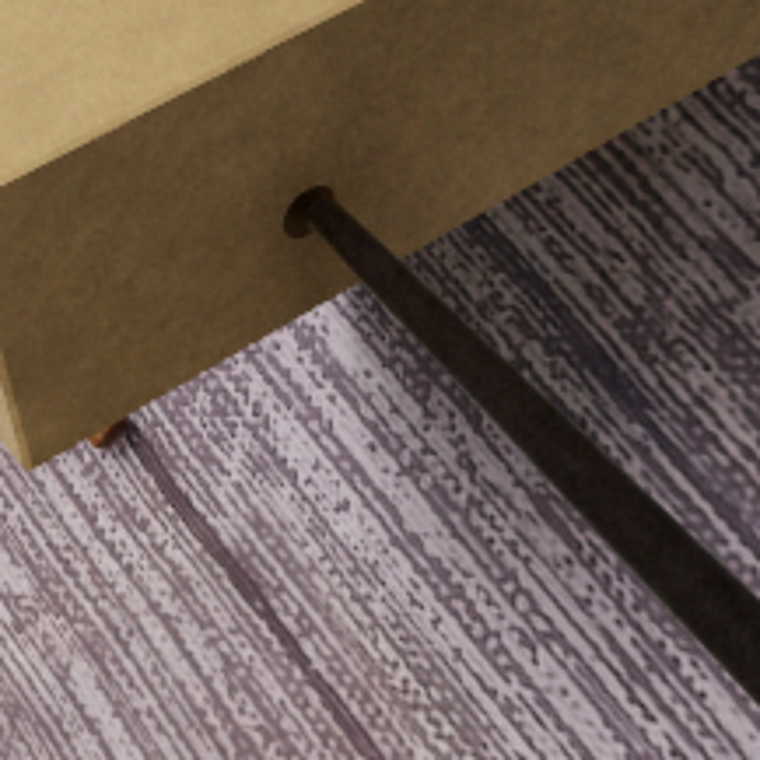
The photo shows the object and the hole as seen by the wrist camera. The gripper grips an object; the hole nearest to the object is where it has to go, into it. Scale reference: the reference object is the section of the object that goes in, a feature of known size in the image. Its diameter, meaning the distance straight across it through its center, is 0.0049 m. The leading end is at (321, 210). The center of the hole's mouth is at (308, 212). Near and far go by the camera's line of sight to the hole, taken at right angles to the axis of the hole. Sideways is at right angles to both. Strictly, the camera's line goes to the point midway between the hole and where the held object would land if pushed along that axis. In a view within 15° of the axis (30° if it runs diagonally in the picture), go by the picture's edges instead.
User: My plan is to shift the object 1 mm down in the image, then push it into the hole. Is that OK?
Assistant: No. Swing the object's tail end 14.3° farther from the camera, pivoting on its leading end. Then make that move, and push it straight in.
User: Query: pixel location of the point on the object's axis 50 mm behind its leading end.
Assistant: (597, 488)
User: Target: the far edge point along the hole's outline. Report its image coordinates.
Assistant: (322, 224)
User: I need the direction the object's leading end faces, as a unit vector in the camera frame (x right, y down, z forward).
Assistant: [-0.39, -0.50, 0.78]
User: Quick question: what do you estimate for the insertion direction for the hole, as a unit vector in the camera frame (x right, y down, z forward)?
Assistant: [-0.55, -0.58, 0.60]
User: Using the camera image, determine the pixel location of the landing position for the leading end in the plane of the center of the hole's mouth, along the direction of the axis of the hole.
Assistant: (313, 204)
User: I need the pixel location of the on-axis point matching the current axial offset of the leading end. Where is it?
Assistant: (316, 219)
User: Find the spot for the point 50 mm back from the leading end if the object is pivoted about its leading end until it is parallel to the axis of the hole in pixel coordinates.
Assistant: (664, 529)
